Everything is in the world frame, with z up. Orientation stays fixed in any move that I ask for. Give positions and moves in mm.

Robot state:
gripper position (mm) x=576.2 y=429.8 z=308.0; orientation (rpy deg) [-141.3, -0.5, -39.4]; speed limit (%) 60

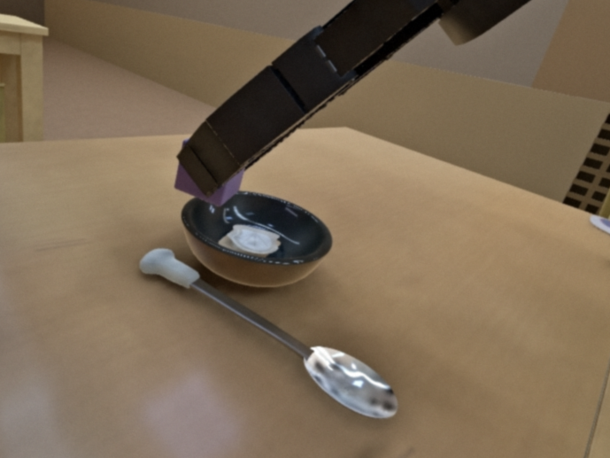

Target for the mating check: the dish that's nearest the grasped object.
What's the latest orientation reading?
[-141.3, -0.5, -39.4]
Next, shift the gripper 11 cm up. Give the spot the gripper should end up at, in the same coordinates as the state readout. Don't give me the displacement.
x=576.2 y=429.8 z=418.0
